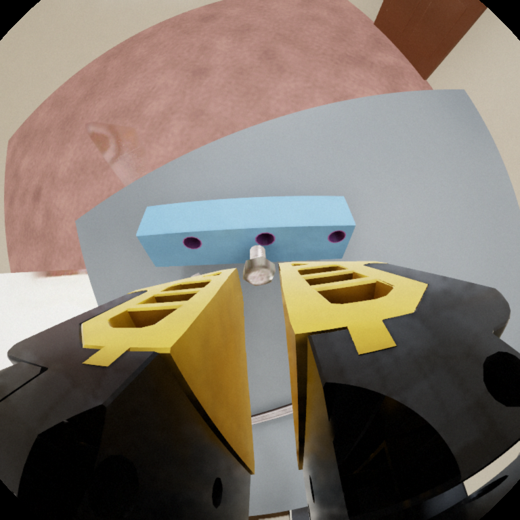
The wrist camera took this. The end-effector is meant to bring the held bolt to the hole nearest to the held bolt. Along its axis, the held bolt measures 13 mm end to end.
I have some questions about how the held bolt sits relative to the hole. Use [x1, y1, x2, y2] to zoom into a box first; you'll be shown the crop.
[220, 200, 320, 300]
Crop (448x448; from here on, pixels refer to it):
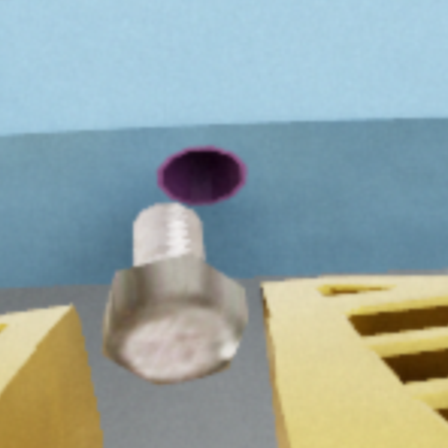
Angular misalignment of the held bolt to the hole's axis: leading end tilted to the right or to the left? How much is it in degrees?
left, 1°
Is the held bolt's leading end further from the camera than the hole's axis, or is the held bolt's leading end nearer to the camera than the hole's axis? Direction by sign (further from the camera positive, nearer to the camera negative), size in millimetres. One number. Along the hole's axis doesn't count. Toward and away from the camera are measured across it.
3.6
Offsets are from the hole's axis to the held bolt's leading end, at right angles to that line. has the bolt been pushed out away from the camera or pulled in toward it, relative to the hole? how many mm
pushed out away from the camera, 3.6 mm
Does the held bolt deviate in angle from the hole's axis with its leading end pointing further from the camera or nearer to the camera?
further
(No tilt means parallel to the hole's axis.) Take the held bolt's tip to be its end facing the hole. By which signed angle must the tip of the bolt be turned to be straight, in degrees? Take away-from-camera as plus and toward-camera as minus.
-10°
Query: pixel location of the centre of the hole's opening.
(202, 176)
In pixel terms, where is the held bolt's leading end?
(167, 229)
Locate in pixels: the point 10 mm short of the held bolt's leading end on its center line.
(172, 315)
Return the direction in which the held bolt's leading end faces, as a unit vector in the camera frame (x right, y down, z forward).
[-0.05, -0.69, 0.72]
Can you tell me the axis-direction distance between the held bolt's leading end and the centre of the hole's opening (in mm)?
2.7 mm
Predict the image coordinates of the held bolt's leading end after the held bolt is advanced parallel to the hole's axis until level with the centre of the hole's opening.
(166, 205)
